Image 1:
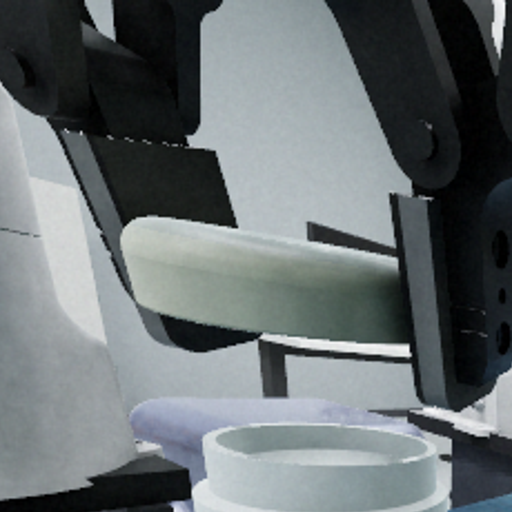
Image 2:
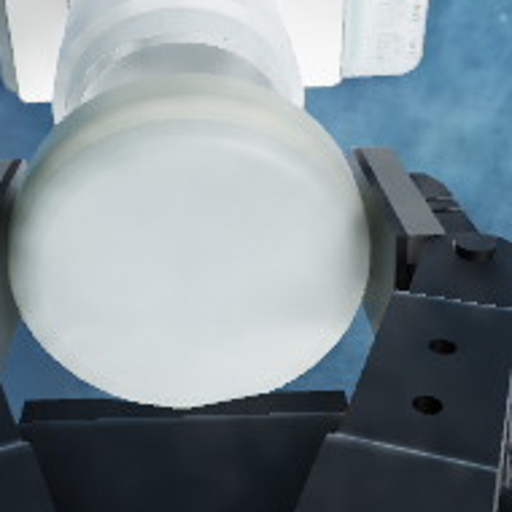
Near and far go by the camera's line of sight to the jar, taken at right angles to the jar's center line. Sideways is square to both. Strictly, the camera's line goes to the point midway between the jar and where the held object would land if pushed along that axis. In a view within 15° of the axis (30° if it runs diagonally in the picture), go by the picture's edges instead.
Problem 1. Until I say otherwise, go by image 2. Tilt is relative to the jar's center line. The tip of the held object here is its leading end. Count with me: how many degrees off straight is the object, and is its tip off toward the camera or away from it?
6 degrees, away from the camera.

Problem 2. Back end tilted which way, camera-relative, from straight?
Toward the camera.

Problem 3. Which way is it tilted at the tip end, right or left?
right

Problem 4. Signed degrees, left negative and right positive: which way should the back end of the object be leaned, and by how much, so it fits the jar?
+2°
